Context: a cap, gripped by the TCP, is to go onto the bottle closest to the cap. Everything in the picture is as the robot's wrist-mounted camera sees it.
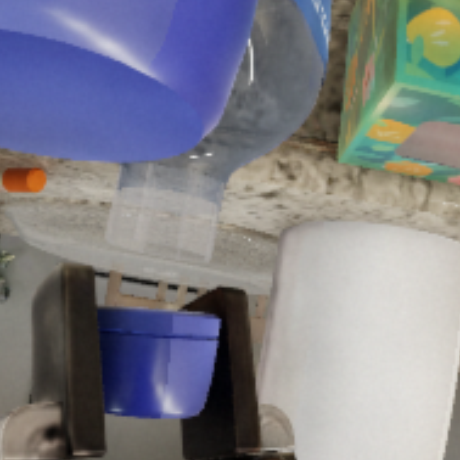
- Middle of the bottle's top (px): (158, 250)
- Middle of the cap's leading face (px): (147, 310)
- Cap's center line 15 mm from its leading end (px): (142, 379)
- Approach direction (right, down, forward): [0.19, -0.97, 0.15]
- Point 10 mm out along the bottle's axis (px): (150, 292)
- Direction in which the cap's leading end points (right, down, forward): [0.07, -0.98, 0.17]
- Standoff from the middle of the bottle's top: 14.2 mm
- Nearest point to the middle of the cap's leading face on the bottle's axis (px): (147, 310)
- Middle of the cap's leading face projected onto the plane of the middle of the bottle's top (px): (159, 246)
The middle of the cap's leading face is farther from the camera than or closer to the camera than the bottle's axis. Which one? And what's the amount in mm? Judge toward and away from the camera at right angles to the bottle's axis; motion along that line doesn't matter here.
Unclear from this view: probably between 16.0 mm closer and 4.0 mm farther. I'd look again from closer, or from another side.
